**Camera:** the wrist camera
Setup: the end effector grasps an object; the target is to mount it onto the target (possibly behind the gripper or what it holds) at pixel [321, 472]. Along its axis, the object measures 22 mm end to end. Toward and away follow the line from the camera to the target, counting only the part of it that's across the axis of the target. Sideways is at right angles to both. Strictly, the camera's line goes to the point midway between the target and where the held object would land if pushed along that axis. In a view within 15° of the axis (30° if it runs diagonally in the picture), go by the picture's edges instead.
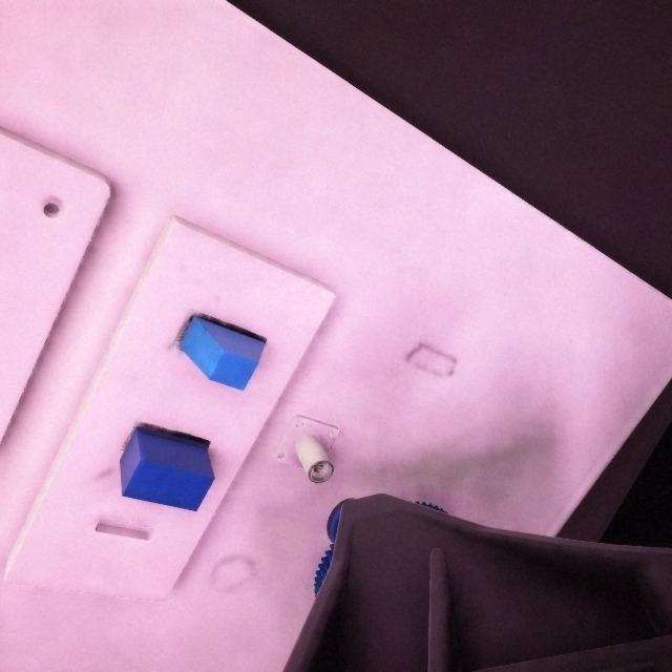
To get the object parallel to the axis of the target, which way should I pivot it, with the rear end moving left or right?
left
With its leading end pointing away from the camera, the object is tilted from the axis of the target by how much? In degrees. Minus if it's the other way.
9
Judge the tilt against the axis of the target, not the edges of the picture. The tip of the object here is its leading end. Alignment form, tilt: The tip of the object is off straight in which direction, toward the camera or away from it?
The tip is off straight by 9° away from the camera.
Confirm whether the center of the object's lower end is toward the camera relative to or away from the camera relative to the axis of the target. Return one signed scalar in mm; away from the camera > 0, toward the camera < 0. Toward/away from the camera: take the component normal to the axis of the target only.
0.4
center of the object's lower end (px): [346, 521]
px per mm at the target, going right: 3.3
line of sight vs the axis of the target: 42°
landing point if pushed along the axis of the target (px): [321, 473]
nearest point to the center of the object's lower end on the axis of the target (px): [346, 520]
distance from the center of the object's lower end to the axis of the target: 0.4 mm
